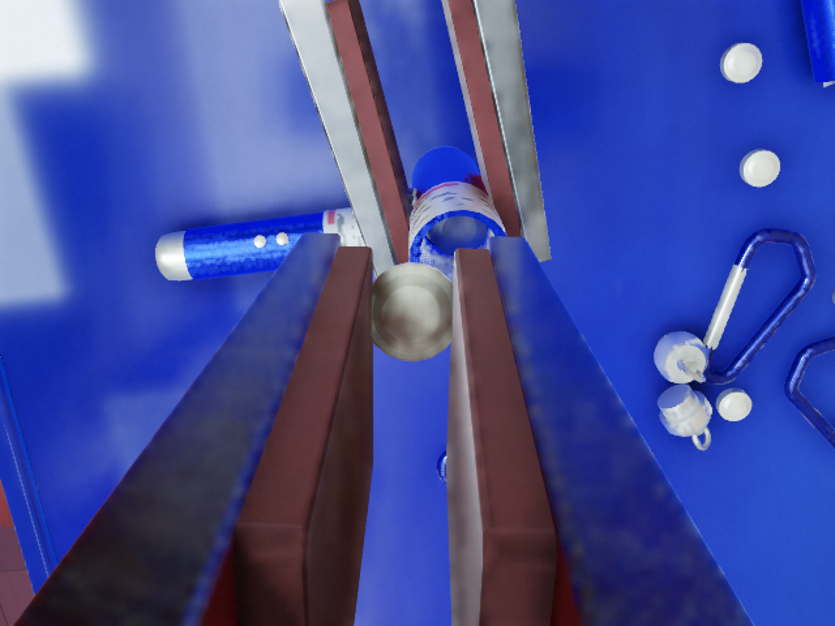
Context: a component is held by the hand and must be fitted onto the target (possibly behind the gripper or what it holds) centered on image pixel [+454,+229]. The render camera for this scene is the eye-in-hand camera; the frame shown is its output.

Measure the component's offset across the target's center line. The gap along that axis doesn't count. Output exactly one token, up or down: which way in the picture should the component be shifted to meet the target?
down

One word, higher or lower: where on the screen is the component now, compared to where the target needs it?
higher

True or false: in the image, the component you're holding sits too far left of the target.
True

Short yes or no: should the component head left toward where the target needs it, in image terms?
No

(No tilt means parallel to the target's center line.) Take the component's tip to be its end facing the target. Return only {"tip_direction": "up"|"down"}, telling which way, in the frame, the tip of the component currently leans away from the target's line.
{"tip_direction": "down"}

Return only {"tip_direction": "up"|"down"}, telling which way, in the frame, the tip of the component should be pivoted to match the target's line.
{"tip_direction": "up"}
